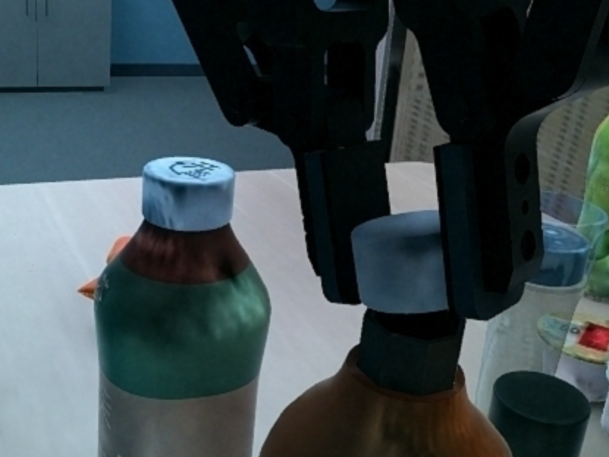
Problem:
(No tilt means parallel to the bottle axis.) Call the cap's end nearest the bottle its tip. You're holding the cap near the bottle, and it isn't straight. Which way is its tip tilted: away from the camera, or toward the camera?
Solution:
toward
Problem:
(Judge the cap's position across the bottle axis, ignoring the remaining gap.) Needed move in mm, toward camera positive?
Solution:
4 mm
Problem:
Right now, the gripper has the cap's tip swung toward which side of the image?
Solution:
Right
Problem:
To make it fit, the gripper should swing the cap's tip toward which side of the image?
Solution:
Left
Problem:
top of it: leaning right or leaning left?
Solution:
left
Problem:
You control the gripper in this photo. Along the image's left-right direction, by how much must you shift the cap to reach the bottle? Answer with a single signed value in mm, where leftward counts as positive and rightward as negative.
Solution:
+1 mm
